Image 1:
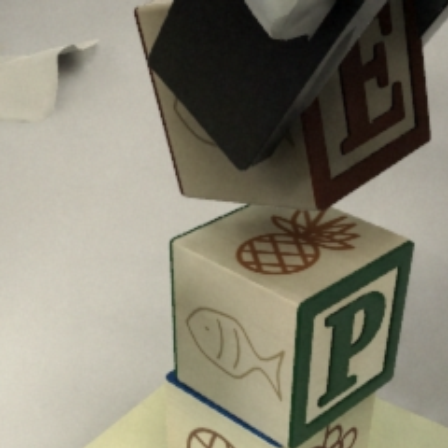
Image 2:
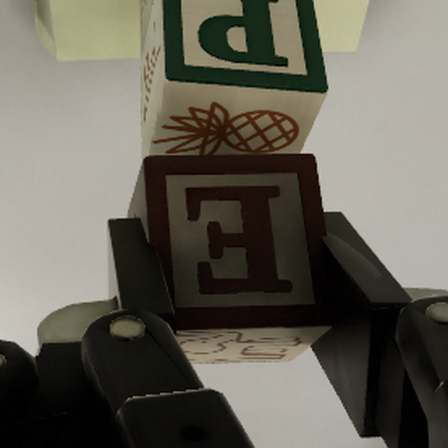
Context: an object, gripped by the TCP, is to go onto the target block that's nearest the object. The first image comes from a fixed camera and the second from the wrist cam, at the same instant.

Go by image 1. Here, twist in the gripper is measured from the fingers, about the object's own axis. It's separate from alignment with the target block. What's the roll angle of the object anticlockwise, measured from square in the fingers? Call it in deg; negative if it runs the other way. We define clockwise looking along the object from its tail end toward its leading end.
-2
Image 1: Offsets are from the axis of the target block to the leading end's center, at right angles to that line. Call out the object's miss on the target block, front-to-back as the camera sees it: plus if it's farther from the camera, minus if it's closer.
+3.4 mm
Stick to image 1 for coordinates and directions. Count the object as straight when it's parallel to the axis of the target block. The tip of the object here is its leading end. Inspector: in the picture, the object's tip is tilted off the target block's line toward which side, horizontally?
Right
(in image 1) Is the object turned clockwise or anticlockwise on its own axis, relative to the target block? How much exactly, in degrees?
Anticlockwise, 2 deg
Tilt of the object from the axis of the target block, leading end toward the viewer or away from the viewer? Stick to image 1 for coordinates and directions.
Toward
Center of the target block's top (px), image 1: (292, 239)
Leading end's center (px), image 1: (305, 169)
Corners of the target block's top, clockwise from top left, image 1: (167, 238), (285, 185), (417, 239), (301, 306)
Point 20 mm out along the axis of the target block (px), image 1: (299, 122)
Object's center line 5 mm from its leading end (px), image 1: (299, 139)
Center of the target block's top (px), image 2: (230, 135)
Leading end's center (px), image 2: (214, 184)
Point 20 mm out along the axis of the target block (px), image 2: (238, 225)
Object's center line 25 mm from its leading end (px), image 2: (227, 321)
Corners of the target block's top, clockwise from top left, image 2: (165, 77), (331, 90), (287, 185), (140, 175)
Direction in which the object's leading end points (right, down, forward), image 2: [-0.04, -0.91, 0.41]
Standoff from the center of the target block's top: 10.9 mm
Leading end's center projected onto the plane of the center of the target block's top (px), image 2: (211, 137)
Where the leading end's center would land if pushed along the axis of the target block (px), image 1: (301, 230)
